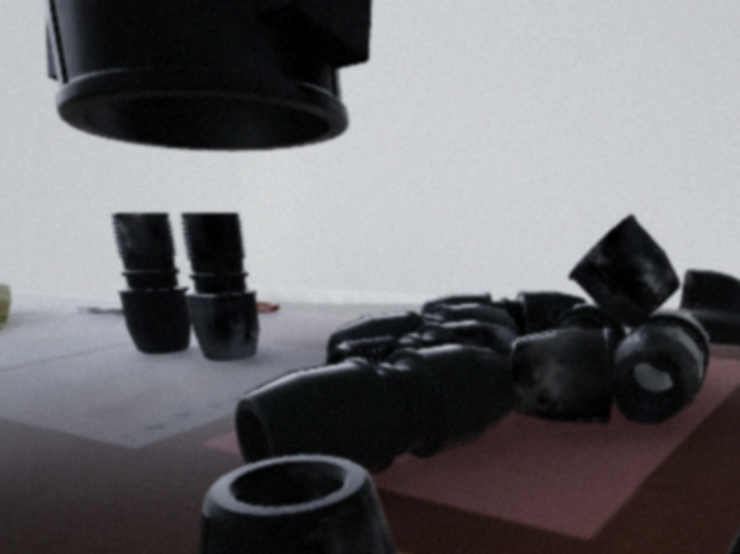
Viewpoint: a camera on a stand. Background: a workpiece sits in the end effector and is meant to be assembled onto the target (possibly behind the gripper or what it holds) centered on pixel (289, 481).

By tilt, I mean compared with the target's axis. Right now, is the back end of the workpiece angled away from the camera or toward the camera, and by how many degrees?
Away from the camera, 6 degrees

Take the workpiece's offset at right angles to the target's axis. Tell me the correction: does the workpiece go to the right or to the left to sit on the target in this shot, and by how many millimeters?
To the right, 5.4 millimeters

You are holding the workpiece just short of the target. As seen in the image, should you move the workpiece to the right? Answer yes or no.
Yes
